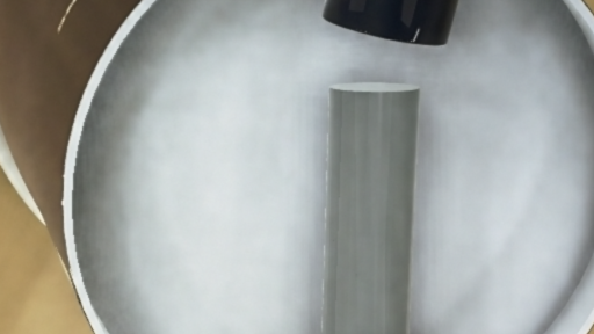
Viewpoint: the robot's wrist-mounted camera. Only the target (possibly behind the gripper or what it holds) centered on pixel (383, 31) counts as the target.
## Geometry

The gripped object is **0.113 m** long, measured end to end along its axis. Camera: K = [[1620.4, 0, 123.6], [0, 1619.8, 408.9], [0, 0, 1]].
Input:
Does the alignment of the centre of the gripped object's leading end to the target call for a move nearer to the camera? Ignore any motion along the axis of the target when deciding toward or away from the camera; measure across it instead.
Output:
yes
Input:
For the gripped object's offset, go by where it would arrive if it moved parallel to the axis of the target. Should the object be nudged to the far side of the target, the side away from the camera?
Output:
No
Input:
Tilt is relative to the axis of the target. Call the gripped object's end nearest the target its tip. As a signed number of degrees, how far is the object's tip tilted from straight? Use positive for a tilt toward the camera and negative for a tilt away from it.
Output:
-2°
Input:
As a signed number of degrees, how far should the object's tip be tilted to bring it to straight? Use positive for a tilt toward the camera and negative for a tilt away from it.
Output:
+2°
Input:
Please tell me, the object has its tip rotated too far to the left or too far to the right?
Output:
Too far to the left.
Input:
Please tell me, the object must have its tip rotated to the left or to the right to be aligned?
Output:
To the right.
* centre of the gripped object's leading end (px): (374,87)
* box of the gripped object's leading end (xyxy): [329, 82, 420, 91]
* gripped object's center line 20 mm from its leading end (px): (366,285)
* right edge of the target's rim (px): (436,43)
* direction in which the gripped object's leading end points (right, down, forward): [-0.01, -0.96, -0.29]
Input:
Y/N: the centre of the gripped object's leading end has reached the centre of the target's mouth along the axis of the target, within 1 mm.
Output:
no
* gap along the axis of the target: 5.6 mm
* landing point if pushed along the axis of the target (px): (388,30)
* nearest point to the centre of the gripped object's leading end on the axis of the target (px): (369,88)
